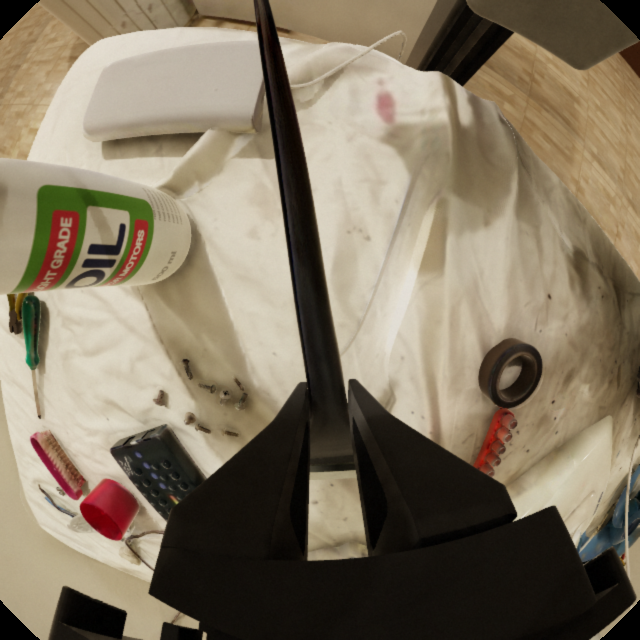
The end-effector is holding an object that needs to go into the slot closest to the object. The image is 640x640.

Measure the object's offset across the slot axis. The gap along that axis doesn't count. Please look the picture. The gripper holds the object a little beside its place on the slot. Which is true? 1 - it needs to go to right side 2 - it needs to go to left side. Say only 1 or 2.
1

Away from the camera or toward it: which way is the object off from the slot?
toward

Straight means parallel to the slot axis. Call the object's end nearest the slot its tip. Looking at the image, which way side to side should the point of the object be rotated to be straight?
Left
